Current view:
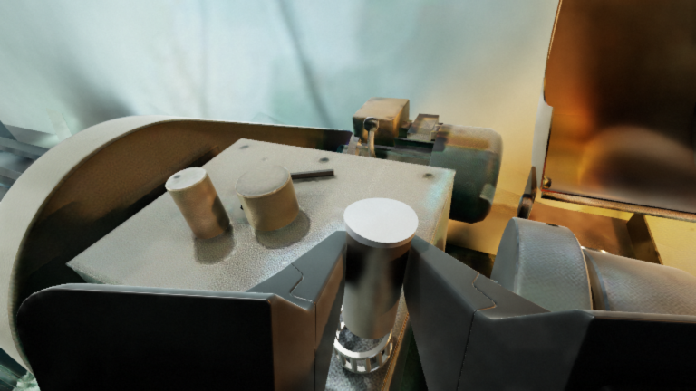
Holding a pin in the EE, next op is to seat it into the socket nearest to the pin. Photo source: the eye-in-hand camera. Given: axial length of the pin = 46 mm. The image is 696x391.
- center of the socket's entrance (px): [359, 325]
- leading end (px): [368, 315]
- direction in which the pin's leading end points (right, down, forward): [-0.04, 0.84, 0.54]
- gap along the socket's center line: 7.5 mm
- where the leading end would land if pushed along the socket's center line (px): [369, 325]
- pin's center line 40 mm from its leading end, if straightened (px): [359, 241]
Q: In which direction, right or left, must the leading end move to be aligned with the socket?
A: left
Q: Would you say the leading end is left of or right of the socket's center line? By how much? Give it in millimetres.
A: right, 3.9 mm
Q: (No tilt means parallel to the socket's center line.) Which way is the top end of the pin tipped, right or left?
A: It's tipped right.
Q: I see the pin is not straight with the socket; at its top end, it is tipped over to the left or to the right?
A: It is tipped to the right.
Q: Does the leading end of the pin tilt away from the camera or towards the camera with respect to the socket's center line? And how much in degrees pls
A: towards, 5°
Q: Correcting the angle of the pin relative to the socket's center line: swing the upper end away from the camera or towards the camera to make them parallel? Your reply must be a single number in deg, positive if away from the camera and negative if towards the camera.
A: -5
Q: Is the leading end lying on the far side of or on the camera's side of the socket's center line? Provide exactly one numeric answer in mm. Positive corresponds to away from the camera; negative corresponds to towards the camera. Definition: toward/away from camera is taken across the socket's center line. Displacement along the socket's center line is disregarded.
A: -0.5
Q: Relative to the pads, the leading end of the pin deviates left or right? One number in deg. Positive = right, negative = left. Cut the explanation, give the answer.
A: 0
